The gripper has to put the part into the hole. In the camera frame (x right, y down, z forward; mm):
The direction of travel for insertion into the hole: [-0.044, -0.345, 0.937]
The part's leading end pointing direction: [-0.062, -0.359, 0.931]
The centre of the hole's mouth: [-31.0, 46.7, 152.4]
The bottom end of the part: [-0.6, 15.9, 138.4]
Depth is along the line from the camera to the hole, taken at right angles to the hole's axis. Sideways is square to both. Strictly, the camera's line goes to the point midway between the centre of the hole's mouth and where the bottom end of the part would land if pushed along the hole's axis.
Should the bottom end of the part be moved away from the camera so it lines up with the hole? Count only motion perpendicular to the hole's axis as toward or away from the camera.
yes
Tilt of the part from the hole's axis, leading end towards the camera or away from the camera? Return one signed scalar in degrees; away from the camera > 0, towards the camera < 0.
-1
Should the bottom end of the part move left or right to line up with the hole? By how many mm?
left, 25.7 mm
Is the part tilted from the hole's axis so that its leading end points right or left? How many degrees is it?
left, 1°
